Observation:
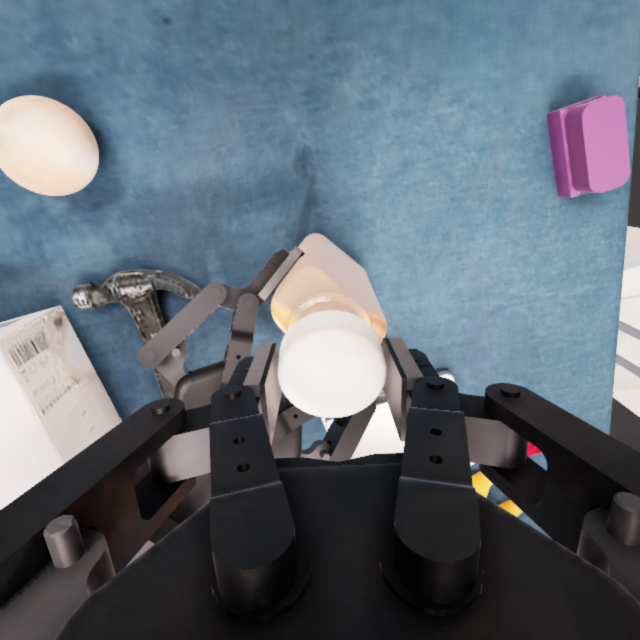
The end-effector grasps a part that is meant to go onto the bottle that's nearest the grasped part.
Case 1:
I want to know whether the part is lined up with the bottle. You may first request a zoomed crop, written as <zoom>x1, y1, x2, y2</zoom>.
<zoom>200, 250, 410, 460</zoom>
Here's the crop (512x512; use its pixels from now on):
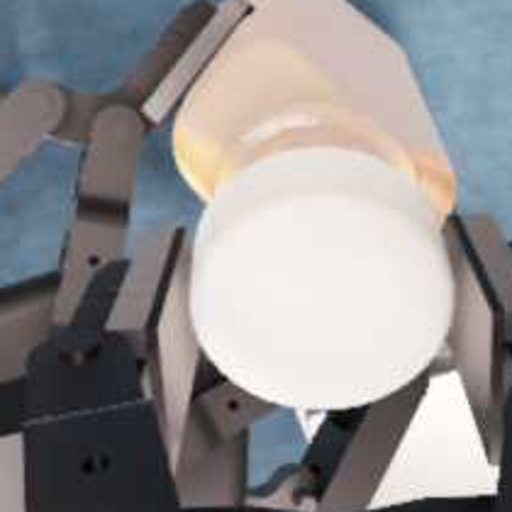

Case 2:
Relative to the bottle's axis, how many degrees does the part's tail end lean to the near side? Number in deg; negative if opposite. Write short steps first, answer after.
Leading end at (319, 254)
10 mm back along its center line: (321, 291)
If it were straight, that would be at (320, 281)
The difference has a component of 10.7 px to the far side
At about 5.85 px/mm, that's 10.7 / 5.85 = 1.8 mm
Its tail end leans asin(1.8 / 10) = 10° that way, so its leading end points to the near side
Answer: -10

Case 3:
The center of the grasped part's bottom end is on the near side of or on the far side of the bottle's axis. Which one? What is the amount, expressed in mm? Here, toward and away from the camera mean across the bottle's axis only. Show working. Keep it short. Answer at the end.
Leading end at (319, 254), bottle at (317, 228)
Gap along the axis ≈ 24.2 mm
Pushed straight on, it lands at (317, 201)
Its miss has a component of 26.6 px to the near side
Scale that way ≈ 4.94 px/mm
Offset = 26.6 / 4.94 = 5.4 mm
Answer: Near side, 5.4 mm
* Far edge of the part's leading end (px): (323, 351)
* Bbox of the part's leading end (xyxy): [194, 144, 442, 351]
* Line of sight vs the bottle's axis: 23 degrees
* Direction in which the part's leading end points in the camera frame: [-0.01, -0.50, 0.87]
